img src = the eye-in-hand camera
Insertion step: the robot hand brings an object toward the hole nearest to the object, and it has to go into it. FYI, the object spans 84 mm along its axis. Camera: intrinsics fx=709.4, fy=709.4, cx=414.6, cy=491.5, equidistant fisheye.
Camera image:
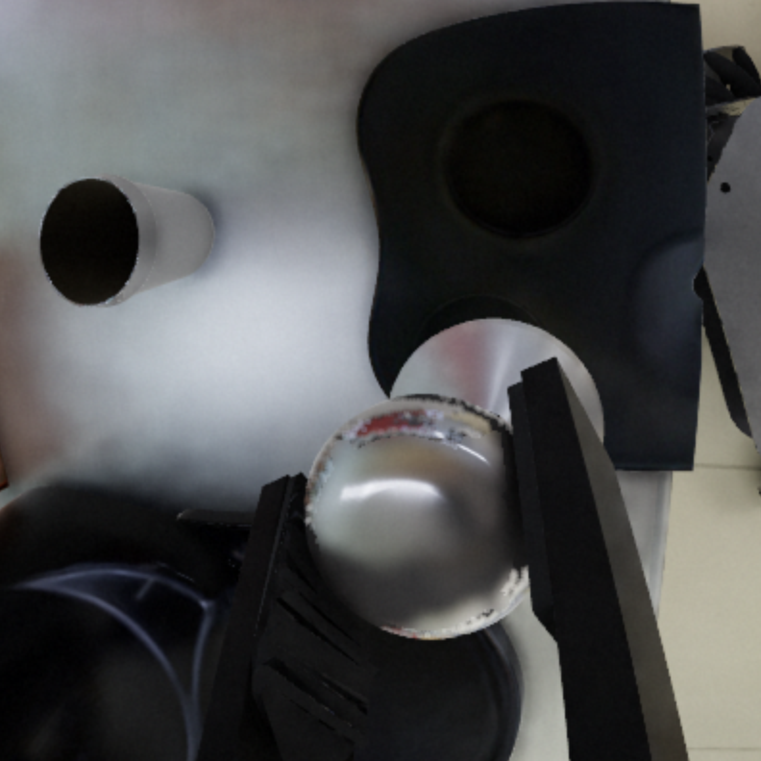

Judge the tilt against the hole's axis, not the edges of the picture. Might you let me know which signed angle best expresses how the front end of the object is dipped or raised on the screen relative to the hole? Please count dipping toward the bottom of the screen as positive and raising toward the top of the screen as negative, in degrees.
+2°
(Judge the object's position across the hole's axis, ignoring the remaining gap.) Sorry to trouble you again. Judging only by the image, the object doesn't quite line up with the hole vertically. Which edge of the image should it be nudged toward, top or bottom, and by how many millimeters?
Bottom, 7.5 mm
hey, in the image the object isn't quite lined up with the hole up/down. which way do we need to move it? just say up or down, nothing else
down
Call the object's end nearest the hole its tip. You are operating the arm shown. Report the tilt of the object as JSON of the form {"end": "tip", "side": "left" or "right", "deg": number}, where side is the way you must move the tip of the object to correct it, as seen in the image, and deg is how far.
{"end": "tip", "side": "left", "deg": 4}
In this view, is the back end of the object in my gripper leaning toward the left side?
Yes
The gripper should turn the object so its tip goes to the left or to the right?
So the tip goes to the left.
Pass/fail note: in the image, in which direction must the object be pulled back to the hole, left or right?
Left
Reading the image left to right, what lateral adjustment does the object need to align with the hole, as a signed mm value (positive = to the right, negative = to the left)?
-18.2 mm
